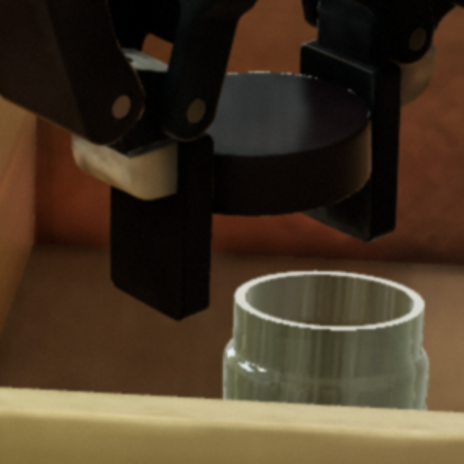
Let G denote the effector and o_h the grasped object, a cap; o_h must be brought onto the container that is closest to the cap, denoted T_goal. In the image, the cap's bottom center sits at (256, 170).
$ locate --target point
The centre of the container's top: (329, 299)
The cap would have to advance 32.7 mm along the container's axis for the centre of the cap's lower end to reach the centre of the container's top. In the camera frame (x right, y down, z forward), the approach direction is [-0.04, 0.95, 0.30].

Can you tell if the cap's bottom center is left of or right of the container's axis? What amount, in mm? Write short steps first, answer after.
Bottom at (256, 170), container at (329, 299)
Gap along the axis ≈ 32.7 mm
Pushed straight on, it lands at (250, 331)
Its miss has a component of 77.1 px left
Scale that way ≈ 5.03 px/mm
Offset = 77.1 / 5.03 = 15.3 mm
Final answer: 15.3 mm left
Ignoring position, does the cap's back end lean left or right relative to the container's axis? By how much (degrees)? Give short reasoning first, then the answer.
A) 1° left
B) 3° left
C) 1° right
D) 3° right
Bottom at (256, 170)
10 mm back along its center line: (255, 122)
If it were straight, that would be at (258, 120)
The difference has a component of 2.4 px left
At about 5.22 px/mm, that's 2.4 / 5.22 = 0.5 mm
Its back end leans asin(0.5 / 10) = 3° that way, so its bottom points right
Final answer: B
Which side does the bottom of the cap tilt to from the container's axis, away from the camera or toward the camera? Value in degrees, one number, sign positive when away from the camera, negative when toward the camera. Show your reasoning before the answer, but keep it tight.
Bottom at (256, 170)
10 mm back along its center line: (255, 122)
If it were straight, that would be at (258, 120)
The difference has a component of 1.8 px toward the camera
At about 1.34 px/mm, that's 1.8 / 1.34 = 1.3 mm
Its back end leans asin(1.3 / 10) = 7° that way, so its bottom points away from the camera
Final answer: 7
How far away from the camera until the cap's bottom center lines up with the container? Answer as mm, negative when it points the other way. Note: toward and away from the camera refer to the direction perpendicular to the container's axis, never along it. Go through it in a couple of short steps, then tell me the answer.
Bottom at (256, 170), container at (329, 299)
Gap along the axis ≈ 32.7 mm
Pushed straight on, it lands at (250, 331)
Its miss has a component of 35.3 px toward the camera
Scale that way ≈ 1.57 px/mm
Offset = 35.3 / 1.57 = 22.5 mm
Final answer: 22.5
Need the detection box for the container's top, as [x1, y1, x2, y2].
[234, 270, 424, 329]
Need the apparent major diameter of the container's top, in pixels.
191
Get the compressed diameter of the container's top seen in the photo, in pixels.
59
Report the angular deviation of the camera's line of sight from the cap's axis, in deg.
67
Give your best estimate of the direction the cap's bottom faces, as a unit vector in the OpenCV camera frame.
[0.01, 0.91, 0.42]
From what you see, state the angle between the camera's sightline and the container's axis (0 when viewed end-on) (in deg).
72
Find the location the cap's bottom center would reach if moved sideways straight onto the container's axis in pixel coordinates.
(336, 143)
